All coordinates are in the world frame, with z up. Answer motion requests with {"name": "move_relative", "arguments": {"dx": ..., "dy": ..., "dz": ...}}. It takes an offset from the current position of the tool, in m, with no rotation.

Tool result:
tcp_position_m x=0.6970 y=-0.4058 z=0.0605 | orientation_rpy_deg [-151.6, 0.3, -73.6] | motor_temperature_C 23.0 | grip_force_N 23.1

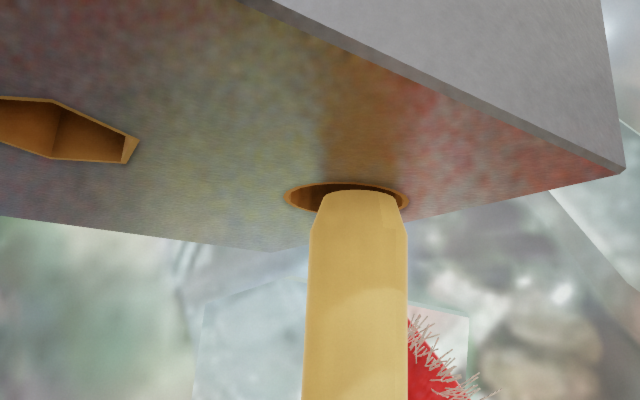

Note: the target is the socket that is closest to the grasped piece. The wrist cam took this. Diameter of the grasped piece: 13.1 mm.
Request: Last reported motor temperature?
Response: 23.0 C
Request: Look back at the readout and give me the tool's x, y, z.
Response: x=0.6970 y=-0.4058 z=0.0605
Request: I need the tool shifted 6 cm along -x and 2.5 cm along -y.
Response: {"name": "move_relative", "arguments": {"dx": -0.0600, "dy": -0.0250, "dz": 0.0000}}
